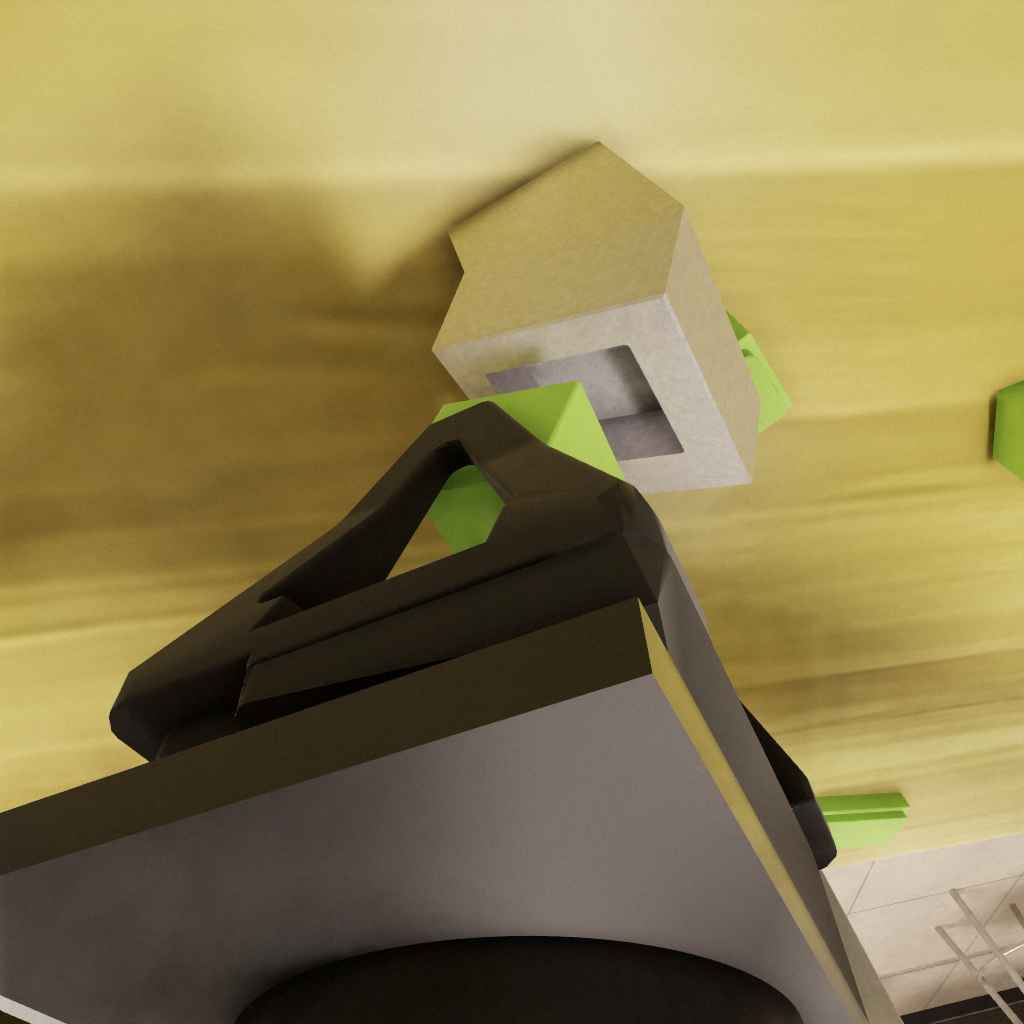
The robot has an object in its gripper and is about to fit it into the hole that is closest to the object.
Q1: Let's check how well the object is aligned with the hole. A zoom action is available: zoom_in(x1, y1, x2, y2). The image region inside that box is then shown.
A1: zoom_in(310, 160, 770, 620)
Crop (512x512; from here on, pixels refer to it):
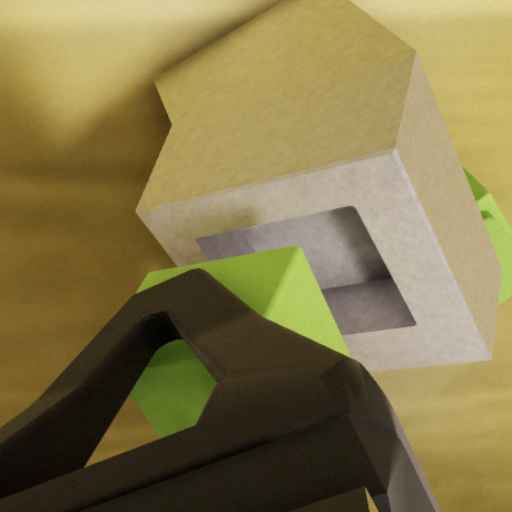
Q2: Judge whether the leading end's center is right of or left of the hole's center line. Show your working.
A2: Leading end at [255, 326], hole at [307, 282]
Gap along the axis ≈ 15.5 mm
Pushed straight in, it lands at [274, 264]
Its miss has a component of 36.9 px left
Scale that way ≈ 5.11 px/mm
Offset = 36.9 / 5.11 = 7.2 mm
=> Left
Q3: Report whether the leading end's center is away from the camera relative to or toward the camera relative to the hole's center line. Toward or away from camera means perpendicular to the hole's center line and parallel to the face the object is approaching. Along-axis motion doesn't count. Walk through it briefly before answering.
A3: Leading end at [255, 326], hole at [307, 282]
Gap along the axis ≈ 15.5 mm
Pushed straight in, it lands at [274, 264]
Its miss has a component of 8.6 px toward the camera
Scale that way ≈ 3.32 px/mm
Offset = 8.6 / 3.32 = 2.6 mm
=> Toward
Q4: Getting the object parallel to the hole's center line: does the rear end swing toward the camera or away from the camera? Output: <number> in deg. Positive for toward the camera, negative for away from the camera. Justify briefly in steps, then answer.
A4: If it were straight, the object would be seen about 54° from end-on
It's seen about 46° from end-on
Its rear end leans 54 - 46 = 8° toward the camera, so its leading end points away from the camera
=> -8
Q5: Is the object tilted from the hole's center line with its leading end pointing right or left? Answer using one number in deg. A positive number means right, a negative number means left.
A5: +6
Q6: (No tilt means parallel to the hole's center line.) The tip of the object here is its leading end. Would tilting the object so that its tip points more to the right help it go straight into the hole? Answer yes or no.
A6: no
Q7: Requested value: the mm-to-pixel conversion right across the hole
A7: 5.1
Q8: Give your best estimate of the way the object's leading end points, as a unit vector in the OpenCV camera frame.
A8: [0.34, -0.70, 0.63]
